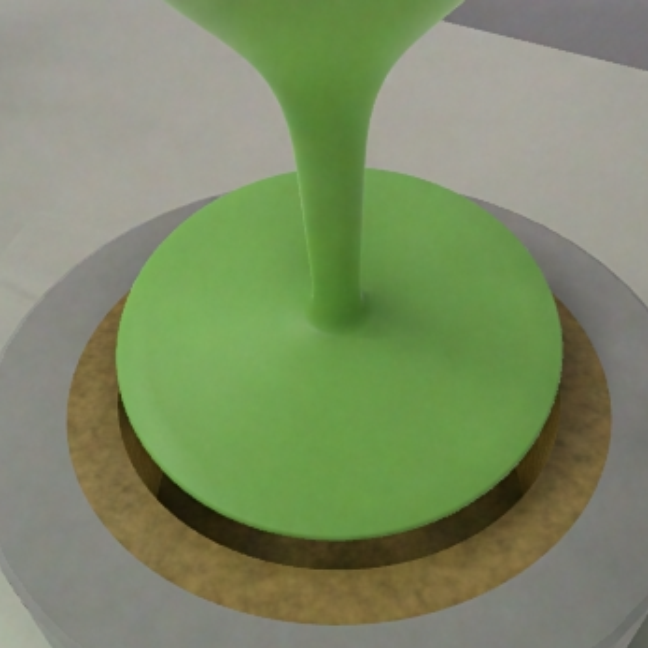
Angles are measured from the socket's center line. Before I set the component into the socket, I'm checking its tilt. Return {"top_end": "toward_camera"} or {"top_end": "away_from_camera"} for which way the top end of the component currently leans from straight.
{"top_end": "toward_camera"}
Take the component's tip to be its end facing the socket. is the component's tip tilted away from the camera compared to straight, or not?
yes
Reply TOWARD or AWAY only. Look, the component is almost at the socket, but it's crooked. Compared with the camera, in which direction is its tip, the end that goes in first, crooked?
AWAY
